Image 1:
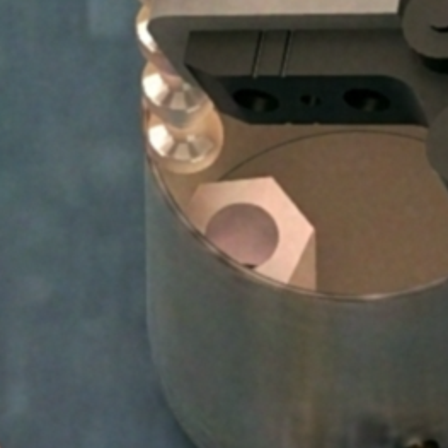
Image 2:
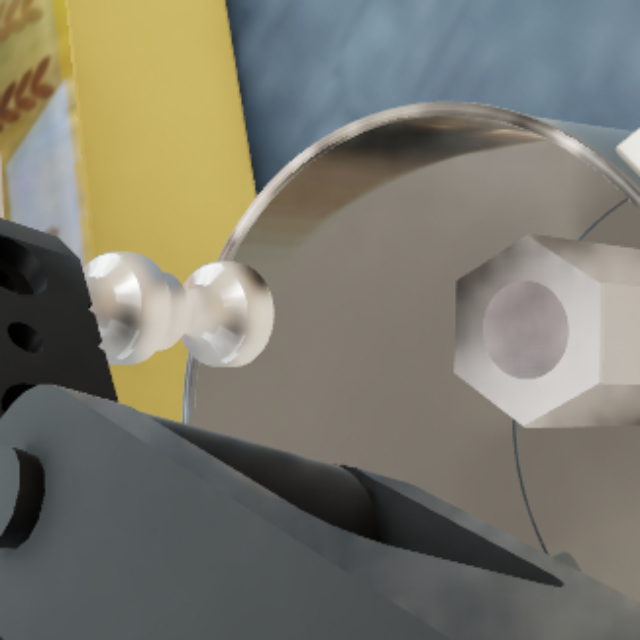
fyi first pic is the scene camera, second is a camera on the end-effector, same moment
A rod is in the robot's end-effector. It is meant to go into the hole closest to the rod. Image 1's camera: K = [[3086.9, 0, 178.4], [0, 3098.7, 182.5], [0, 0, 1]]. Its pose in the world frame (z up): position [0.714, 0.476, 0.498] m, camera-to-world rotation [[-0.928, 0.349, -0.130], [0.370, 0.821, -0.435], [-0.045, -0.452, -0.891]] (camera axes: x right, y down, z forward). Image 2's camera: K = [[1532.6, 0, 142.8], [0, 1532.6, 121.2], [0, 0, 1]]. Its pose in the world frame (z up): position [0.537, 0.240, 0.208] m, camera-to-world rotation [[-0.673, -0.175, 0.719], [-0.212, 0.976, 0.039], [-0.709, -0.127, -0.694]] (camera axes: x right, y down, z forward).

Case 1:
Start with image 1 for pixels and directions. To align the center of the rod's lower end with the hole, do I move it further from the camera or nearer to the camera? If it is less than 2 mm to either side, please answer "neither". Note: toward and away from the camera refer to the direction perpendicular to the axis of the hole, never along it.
further
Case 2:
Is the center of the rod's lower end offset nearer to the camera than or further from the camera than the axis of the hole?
nearer
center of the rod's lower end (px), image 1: (185, 142)
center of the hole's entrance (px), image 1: (241, 236)
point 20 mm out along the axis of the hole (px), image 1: (238, 181)
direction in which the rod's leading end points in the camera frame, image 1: [0.04, 0.45, 0.89]
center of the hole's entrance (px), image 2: (524, 329)
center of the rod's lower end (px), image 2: (238, 314)
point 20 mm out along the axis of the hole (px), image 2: (434, 324)
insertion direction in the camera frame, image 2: [0.71, 0.13, 0.69]
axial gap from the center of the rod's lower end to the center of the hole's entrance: 44.3 mm
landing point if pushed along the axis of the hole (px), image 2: (462, 327)
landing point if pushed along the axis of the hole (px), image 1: (197, 266)
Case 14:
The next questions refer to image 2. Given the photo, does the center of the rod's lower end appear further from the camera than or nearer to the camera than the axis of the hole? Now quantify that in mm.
further, 9.2 mm
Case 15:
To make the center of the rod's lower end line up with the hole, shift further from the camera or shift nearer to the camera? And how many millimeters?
nearer, 9.2 mm
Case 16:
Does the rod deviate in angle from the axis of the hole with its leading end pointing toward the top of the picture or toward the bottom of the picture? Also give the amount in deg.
0°
